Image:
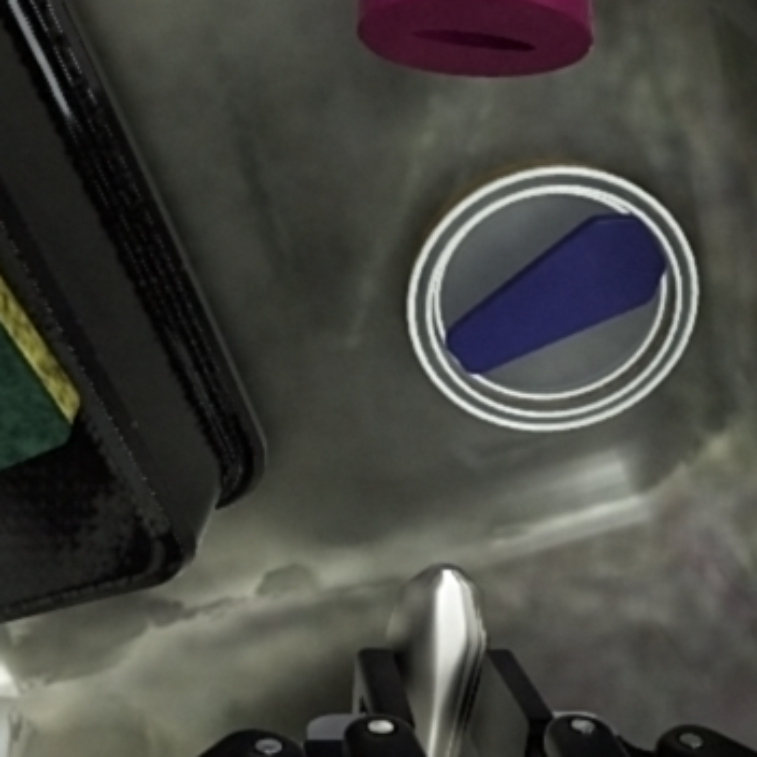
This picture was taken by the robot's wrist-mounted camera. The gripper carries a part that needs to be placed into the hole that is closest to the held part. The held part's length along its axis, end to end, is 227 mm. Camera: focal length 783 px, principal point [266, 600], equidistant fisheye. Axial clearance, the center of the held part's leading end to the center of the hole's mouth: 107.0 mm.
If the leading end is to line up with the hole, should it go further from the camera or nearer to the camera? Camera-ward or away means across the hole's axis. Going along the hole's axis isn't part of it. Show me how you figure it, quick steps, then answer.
Leading end at [445, 566], hole at [475, 40]
Gap along the axis ≈ 107.0 mm
Pushed straight in, it lands at [464, 48]
Its miss has a component of 9.0 px further from the camera
Scale that way ≈ 1.81 px/mm
Offset = 9.0 / 1.81 = 5.0 mm
Final answer: nearer
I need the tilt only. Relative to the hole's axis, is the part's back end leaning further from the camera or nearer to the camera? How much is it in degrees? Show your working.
If it were straight, the part would be seen about 106° from end-on
It's seen about 104° from end-on
Its back end leans 106 - 104 = 2° nearer to the camera, so its leading end points further from the camera
Final answer: 2° nearer
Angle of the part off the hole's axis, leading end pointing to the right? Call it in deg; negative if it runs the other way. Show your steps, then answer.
Leading end at [445, 566]
30 mm back along its center line: [430, 699]
If it were straight, that would be at [432, 698]
The difference has a component of 2.5 px to the left
At about 4.55 px/mm, that's 2.5 / 4.55 = 0.5 mm
Its back end leans asin(0.5 / 30) = 1° that way, so its leading end points to the right
Final answer: 1
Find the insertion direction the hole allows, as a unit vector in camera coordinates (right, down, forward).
[0.02, -0.95, -0.32]
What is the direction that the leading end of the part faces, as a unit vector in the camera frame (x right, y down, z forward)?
[0.04, -0.95, -0.30]
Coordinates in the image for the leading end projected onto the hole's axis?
[455, 574]
